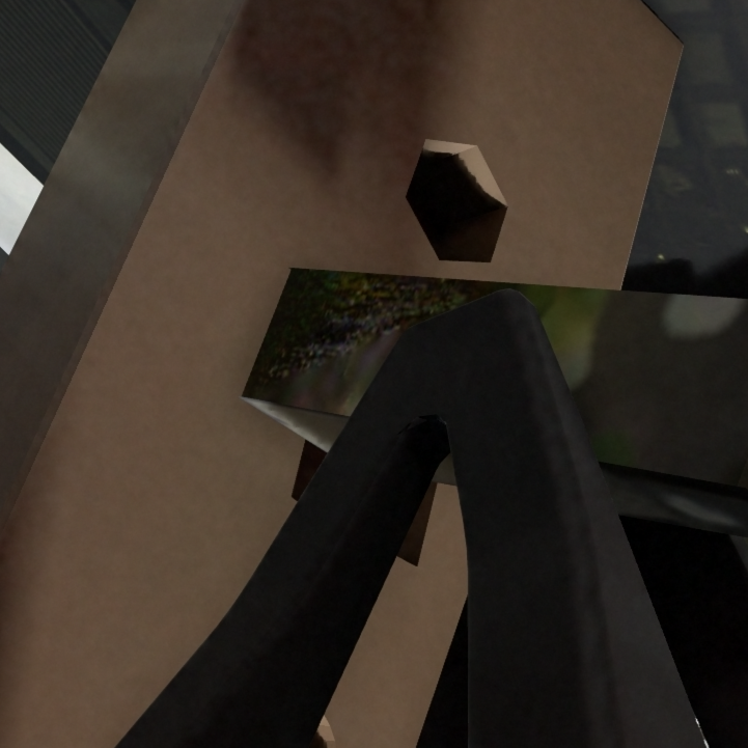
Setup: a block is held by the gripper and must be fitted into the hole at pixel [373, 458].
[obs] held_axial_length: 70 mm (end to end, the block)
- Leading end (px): [318, 369]
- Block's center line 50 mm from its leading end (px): [635, 404]
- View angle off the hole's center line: 39°
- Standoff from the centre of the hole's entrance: 10.9 mm
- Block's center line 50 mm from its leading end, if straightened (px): [639, 297]
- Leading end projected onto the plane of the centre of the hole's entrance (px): [266, 381]
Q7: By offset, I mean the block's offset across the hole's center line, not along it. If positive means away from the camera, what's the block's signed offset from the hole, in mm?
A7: -14.9 mm
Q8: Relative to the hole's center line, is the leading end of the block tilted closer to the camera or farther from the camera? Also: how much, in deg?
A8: Farther, 2°
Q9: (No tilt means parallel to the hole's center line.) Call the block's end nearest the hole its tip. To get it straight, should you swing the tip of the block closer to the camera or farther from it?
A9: closer
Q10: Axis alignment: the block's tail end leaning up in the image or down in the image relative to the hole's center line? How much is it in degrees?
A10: Down, 11°
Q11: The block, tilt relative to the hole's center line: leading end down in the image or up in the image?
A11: Up
